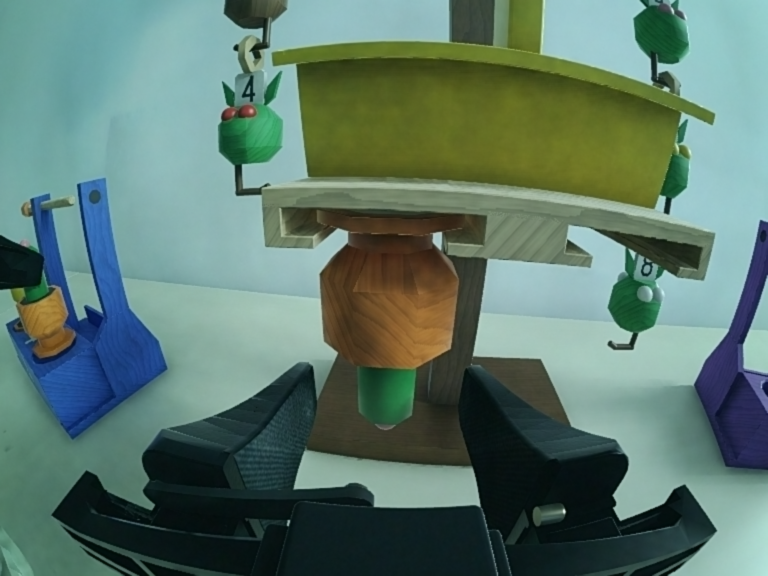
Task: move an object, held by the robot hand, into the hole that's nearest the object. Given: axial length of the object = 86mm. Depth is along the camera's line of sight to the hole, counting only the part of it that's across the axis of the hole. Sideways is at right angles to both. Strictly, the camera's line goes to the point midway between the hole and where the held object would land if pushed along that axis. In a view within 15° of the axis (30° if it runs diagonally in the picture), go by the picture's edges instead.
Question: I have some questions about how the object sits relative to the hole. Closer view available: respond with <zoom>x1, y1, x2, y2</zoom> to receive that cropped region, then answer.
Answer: <zoom>0, 220, 190, 410</zoom>
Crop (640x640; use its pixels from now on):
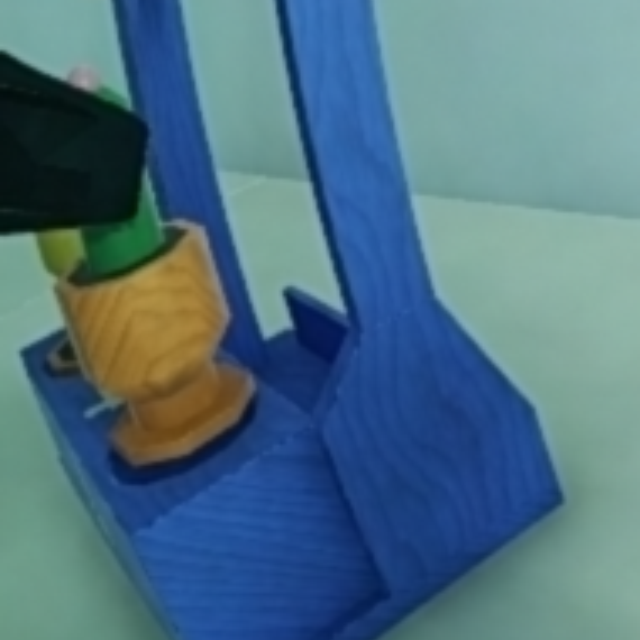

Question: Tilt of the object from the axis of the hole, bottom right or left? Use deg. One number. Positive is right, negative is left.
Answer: 0

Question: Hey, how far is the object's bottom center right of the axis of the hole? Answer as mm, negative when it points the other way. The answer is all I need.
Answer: 2.2

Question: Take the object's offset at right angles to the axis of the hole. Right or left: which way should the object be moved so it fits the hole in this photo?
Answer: left
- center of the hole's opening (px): (180, 431)
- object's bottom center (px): (184, 418)
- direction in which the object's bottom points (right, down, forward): [-0.02, 0.92, 0.38]
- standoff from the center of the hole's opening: 3.2 mm
